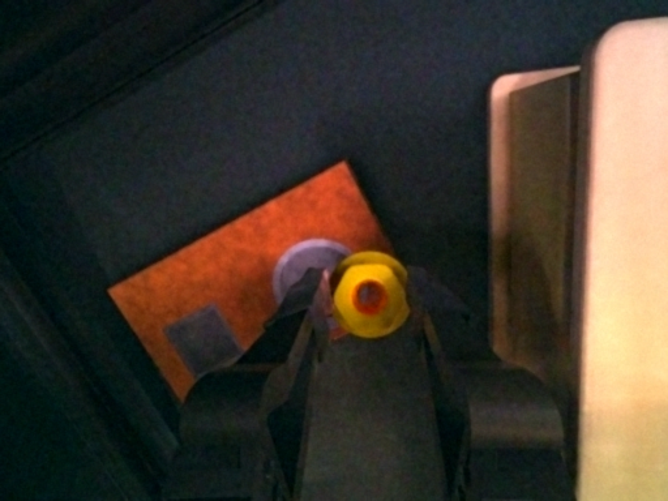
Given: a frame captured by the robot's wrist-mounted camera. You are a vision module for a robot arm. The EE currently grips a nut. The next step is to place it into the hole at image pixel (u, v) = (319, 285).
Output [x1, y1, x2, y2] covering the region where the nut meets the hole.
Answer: [190, 50, 530, 390]
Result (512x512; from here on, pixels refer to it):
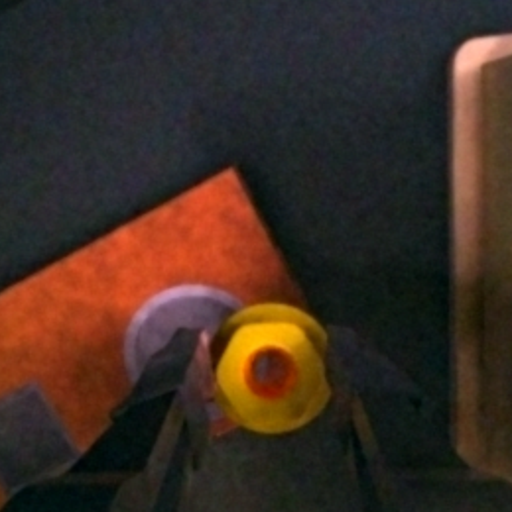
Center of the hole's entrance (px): (195, 355)
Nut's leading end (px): (270, 367)
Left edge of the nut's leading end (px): (207, 355)
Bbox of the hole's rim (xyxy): [134, 295, 256, 412]
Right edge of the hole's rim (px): (255, 366)
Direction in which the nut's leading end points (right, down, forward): [0.10, -0.01, 1.00]
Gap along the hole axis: 26.6 mm
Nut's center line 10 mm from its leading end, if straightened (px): (270, 380)
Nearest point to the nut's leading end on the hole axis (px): (184, 386)
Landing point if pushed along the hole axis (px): (271, 338)

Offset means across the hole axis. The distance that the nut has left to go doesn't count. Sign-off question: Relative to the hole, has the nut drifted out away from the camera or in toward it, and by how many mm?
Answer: In toward the camera, 9.9 mm

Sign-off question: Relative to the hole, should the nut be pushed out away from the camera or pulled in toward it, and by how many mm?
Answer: Out away from the camera, 9.9 mm

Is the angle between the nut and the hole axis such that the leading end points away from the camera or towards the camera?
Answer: Away
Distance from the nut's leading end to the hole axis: 24.2 mm
